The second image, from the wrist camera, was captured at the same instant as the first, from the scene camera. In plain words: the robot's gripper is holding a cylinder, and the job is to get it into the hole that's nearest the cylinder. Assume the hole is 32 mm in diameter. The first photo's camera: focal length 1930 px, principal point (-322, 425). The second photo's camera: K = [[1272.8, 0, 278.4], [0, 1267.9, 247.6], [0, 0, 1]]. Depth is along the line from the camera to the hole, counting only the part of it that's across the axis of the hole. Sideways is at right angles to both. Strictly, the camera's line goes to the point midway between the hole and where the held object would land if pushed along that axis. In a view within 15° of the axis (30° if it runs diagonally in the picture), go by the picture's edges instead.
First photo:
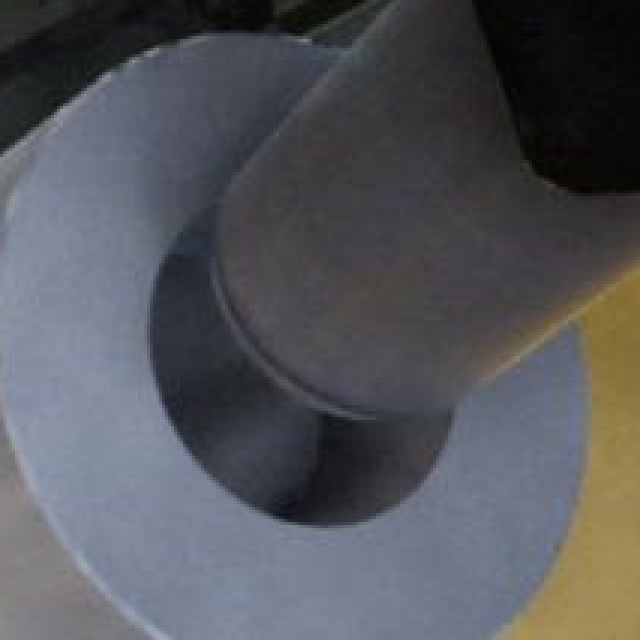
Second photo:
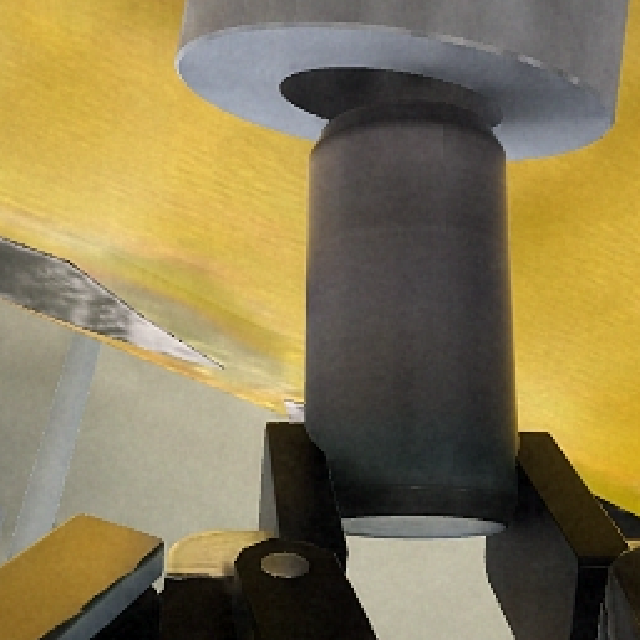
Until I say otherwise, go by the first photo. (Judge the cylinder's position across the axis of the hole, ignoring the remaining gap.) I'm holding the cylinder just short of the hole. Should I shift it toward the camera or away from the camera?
I should shift it toward the camera.
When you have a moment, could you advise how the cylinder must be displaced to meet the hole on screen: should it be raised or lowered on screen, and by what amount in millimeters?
Lowered, 3.4 mm
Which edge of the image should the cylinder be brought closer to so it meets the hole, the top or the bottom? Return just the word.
bottom
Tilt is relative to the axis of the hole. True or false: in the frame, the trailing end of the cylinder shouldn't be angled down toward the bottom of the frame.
False
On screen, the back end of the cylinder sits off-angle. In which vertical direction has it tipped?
Up
